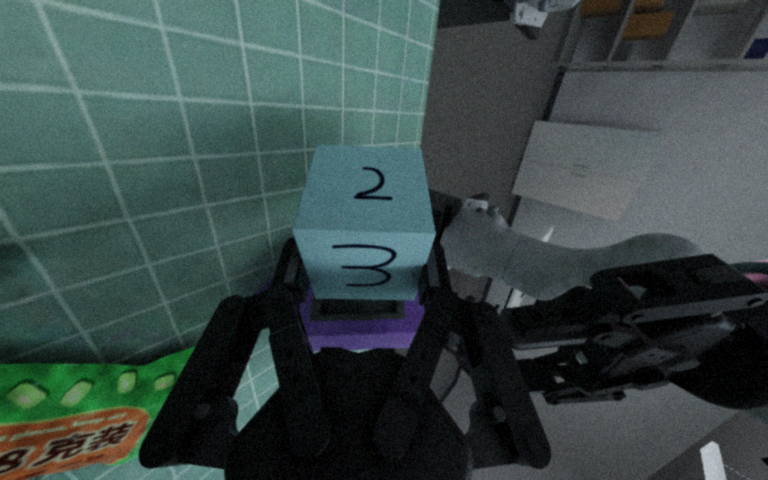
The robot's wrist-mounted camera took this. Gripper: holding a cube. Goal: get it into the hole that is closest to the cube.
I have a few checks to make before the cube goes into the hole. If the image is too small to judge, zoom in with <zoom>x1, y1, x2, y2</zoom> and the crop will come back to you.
<zoom>260, 160, 550, 450</zoom>
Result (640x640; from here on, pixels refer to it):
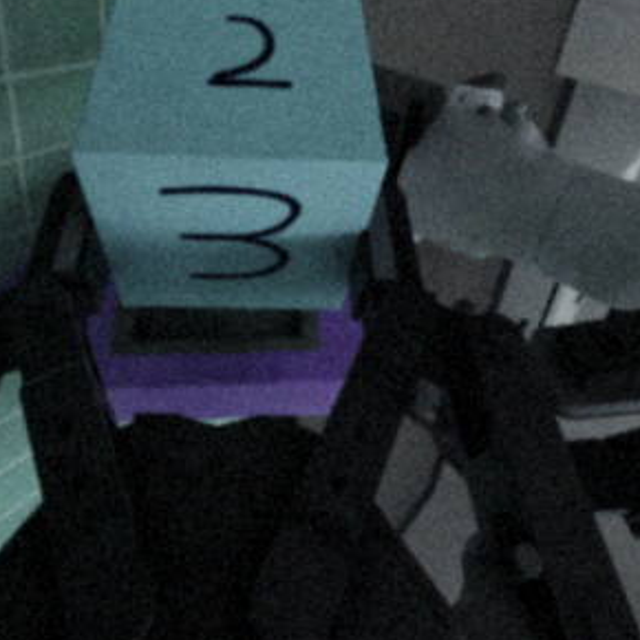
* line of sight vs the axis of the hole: 33 deg

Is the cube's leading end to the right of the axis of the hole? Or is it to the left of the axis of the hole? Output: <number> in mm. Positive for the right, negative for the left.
7.7

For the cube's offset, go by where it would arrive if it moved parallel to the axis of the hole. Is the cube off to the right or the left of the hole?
It's off to the right.
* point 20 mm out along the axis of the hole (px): (215, 228)
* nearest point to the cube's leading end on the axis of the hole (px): (211, 180)

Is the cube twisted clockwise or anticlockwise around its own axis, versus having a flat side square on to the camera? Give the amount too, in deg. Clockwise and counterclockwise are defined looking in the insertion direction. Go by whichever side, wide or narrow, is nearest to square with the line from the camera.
2 deg clockwise

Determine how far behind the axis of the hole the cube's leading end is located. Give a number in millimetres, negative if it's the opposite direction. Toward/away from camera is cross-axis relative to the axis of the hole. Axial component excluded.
-14.7

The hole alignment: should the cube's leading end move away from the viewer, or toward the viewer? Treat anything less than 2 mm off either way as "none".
away
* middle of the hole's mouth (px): (218, 256)
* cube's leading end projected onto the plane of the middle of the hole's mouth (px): (238, 285)

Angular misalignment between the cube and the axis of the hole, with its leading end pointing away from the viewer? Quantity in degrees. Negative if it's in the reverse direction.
2

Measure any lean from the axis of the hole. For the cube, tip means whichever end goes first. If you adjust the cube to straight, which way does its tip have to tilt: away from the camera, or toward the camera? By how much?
Toward the camera, 2 degrees
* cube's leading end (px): (236, 212)
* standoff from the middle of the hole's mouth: 49.1 mm
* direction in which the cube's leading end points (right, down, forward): [-0.05, 0.62, 0.78]
